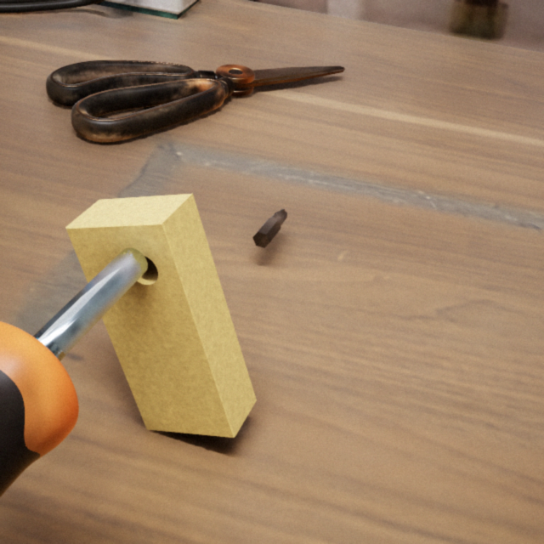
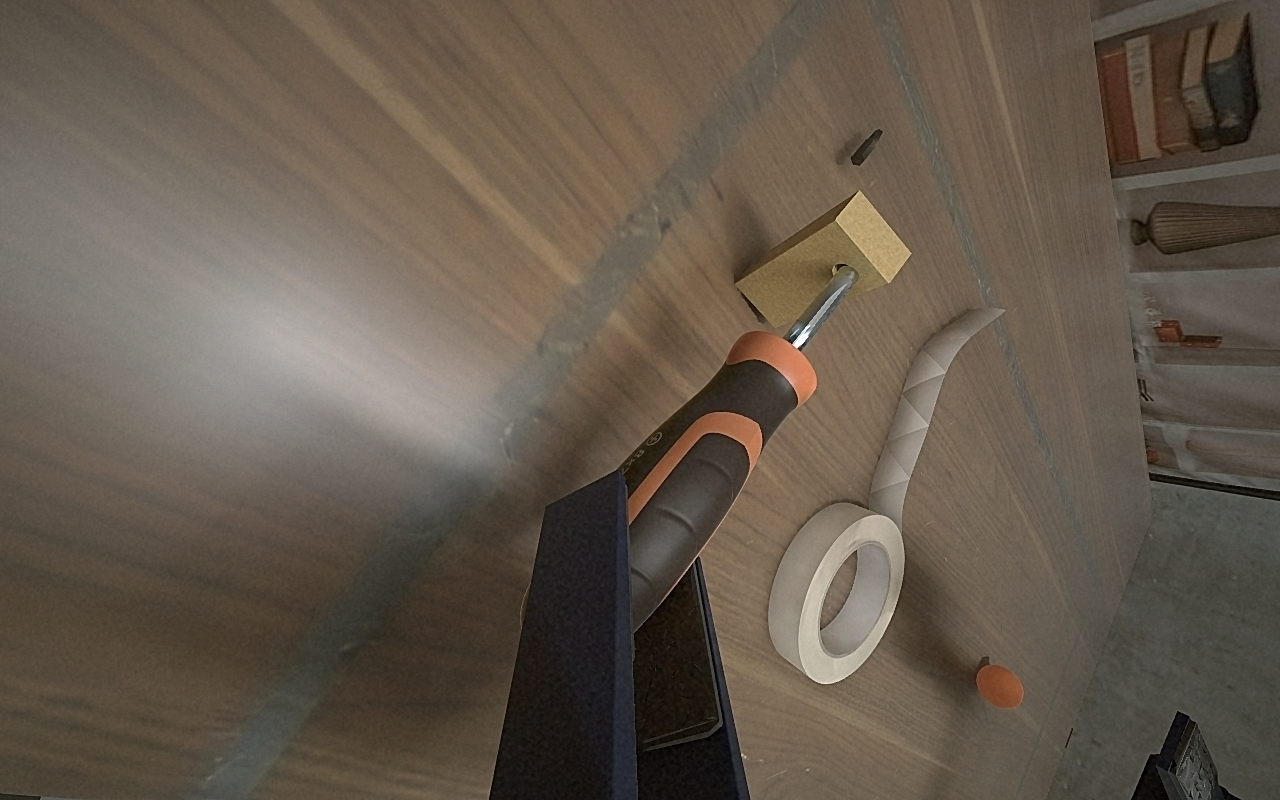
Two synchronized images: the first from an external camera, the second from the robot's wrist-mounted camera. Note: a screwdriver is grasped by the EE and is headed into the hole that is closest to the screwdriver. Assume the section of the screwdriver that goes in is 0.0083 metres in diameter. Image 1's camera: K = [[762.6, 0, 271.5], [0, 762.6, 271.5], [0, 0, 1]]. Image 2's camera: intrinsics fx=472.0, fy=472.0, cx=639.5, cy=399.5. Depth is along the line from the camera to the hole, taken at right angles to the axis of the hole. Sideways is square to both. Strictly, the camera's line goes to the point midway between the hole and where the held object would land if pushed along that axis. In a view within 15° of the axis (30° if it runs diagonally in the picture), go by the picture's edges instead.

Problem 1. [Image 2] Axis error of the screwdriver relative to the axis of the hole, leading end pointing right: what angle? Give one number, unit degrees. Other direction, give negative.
+1

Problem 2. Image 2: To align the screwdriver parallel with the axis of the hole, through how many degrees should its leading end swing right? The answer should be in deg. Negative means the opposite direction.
-1

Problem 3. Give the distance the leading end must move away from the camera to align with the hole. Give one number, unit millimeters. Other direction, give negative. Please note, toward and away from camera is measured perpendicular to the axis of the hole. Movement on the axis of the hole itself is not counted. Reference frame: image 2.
+3.6

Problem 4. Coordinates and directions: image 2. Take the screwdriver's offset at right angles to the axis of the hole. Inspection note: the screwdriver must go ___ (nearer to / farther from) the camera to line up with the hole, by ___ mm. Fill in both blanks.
Farther from, 3.6 mm
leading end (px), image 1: (134, 260)
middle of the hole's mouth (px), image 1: (142, 269)
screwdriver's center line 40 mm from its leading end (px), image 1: (44, 351)
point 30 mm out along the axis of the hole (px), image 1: (80, 333)
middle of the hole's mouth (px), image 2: (843, 273)
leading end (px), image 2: (849, 274)
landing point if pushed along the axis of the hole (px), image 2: (851, 270)
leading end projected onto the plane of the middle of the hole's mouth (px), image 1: (138, 256)

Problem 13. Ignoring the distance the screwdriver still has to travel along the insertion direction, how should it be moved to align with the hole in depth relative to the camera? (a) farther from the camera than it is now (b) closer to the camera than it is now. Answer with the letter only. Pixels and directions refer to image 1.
a

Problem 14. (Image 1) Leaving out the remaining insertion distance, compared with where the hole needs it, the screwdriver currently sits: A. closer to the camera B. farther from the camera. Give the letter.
A
